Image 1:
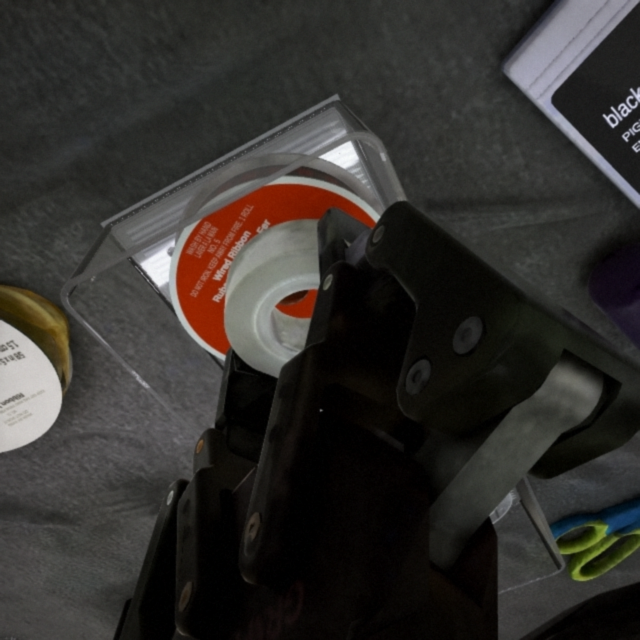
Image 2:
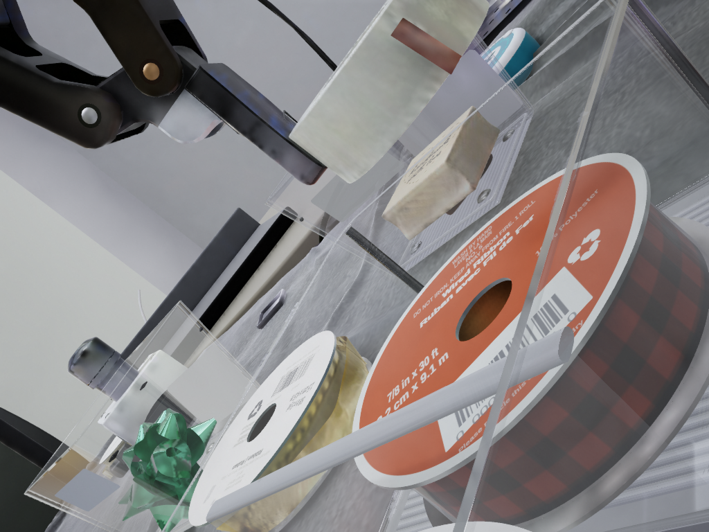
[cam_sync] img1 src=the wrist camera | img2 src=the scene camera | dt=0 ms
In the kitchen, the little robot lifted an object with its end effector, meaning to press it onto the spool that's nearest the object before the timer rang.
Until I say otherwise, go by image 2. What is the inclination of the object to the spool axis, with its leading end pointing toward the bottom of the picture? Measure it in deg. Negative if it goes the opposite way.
-3
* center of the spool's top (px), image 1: (287, 286)
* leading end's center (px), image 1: (311, 288)
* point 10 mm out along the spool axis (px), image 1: (289, 300)
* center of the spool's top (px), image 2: (482, 308)
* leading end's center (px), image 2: (417, 94)
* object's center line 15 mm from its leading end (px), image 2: (367, 54)
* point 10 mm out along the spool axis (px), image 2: (452, 283)
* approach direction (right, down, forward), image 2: [0.76, 0.62, 0.20]
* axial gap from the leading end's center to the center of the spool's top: 46 mm
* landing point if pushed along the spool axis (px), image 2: (553, 215)
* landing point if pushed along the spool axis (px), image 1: (299, 226)
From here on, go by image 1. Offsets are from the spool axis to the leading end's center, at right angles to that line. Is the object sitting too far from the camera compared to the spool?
No
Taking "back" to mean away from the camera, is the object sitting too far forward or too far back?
too far forward
